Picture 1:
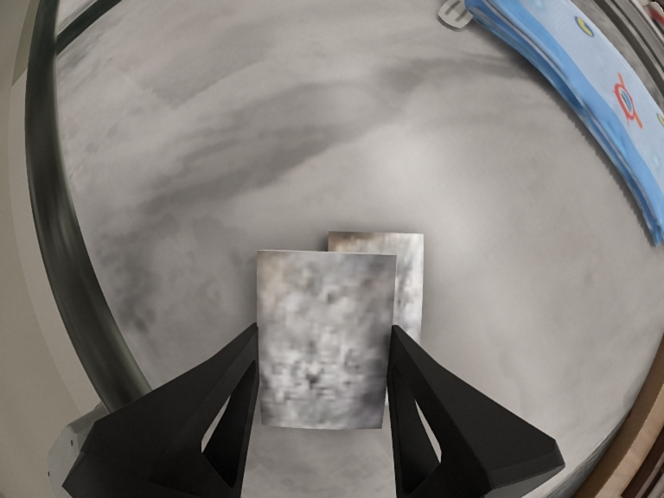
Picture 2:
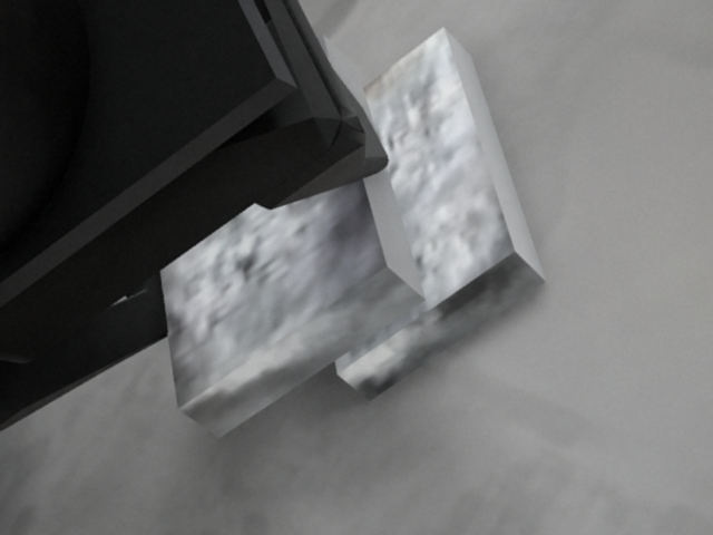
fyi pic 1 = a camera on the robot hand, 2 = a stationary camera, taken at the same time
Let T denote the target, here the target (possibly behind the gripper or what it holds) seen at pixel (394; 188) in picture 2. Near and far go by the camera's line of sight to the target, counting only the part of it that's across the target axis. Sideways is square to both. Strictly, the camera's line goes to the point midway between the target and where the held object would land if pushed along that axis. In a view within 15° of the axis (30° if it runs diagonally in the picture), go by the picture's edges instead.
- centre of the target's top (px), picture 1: (374, 323)
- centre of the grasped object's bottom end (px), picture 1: (324, 340)
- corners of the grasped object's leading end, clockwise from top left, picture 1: (264, 249), (389, 253), (377, 413), (266, 410)
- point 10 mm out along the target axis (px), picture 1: (378, 328)
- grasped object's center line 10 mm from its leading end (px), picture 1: (323, 348)
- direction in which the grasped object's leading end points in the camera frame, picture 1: [-0.01, -0.03, 1.00]
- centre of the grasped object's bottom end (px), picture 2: (291, 243)
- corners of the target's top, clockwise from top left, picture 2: (294, 138), (444, 25), (516, 250), (336, 376)
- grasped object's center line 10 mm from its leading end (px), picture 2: (260, 217)
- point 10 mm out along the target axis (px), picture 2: (363, 159)
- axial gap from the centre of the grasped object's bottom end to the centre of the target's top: 7.8 mm
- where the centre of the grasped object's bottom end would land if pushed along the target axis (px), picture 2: (315, 264)
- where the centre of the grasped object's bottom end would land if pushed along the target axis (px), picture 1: (324, 335)

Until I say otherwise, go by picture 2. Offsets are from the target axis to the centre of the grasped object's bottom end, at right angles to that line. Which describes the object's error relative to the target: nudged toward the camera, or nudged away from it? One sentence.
It's nudged away from the camera.

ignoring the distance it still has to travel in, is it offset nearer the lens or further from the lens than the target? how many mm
further from the lens, 2.4 mm

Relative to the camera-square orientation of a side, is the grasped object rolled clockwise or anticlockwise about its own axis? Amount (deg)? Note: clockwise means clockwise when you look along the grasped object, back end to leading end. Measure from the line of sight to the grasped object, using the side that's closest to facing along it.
24 degrees clockwise

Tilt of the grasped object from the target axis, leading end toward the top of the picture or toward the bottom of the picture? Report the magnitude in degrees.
1 degree up

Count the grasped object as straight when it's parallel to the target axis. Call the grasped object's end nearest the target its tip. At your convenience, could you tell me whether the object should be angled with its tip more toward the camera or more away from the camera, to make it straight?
Toward

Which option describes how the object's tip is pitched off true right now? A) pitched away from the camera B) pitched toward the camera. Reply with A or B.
A

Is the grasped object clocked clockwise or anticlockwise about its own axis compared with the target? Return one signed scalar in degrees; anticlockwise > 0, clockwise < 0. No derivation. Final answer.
0

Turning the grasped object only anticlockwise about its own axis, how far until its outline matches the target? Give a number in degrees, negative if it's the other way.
0

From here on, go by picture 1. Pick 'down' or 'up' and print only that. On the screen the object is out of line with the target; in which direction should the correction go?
up

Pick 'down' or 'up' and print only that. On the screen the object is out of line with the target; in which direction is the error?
down
